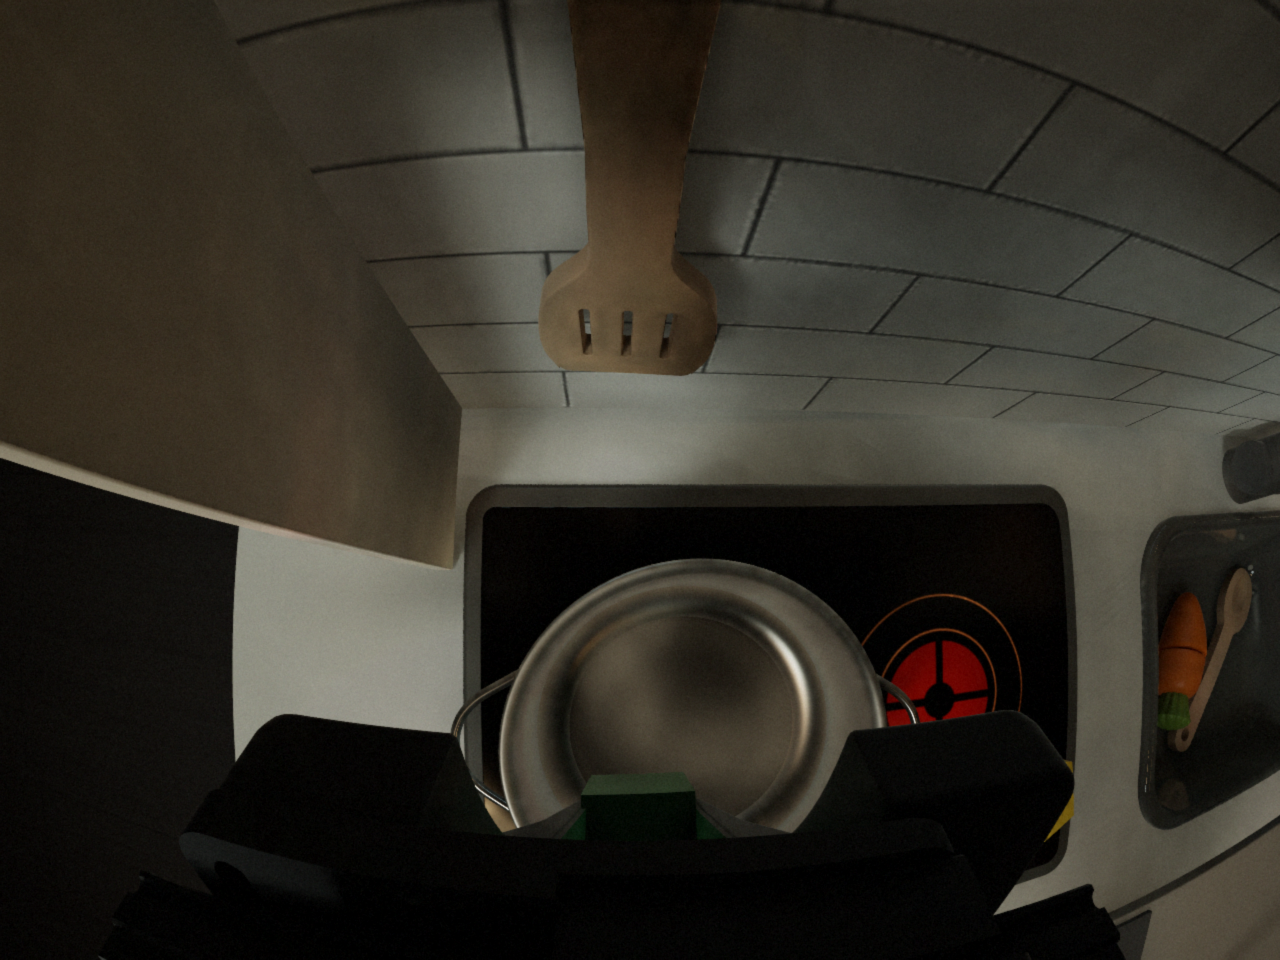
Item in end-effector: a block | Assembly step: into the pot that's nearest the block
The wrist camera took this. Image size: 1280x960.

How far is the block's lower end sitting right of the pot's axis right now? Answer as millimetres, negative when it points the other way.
-24.0
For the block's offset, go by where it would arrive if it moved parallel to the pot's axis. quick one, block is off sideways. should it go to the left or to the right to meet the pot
to the right
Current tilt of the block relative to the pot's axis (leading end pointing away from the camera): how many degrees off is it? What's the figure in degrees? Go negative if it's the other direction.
8
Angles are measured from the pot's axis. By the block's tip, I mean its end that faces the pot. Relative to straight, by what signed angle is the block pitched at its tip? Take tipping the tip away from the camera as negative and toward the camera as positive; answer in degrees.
-8°
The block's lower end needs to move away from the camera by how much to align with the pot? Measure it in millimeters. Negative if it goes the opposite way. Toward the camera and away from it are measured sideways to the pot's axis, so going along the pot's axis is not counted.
-15.8
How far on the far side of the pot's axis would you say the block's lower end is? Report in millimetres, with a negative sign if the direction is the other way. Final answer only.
15.8
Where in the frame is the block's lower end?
(639, 834)
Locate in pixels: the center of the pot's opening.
(701, 757)
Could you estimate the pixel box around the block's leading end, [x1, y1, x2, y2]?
[591, 771, 687, 893]
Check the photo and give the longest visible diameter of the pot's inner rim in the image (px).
374 px
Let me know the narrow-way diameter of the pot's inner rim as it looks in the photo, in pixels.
350 px
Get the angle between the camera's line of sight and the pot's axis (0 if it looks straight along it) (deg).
15°
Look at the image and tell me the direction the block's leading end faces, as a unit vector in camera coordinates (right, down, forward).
[-0.01, 0.34, 0.94]
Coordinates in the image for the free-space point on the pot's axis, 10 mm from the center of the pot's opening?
(705, 765)
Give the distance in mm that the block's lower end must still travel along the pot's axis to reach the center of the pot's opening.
7.9 mm
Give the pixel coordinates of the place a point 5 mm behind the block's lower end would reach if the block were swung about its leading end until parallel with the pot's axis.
(640, 840)
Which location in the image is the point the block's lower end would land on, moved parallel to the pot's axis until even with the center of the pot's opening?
(638, 825)
